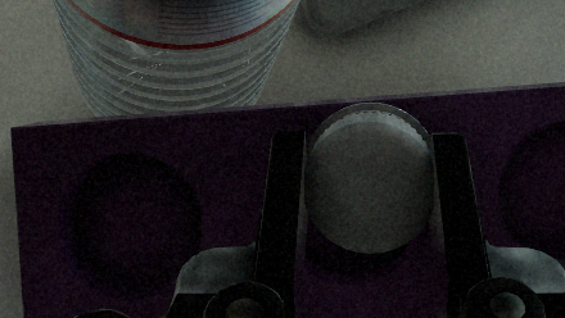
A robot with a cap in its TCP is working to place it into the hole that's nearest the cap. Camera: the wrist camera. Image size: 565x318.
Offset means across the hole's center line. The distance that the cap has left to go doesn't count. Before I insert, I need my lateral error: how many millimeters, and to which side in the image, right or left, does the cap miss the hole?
5.2 mm, right
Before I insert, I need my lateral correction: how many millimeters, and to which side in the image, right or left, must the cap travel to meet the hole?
5.2 mm, left
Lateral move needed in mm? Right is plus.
-5.2 mm
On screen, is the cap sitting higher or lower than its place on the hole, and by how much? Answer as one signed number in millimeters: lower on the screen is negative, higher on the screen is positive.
+11.7 mm
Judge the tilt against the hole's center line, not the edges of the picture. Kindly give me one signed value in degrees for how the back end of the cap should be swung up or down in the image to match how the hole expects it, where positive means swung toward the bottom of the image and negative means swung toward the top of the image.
-6°
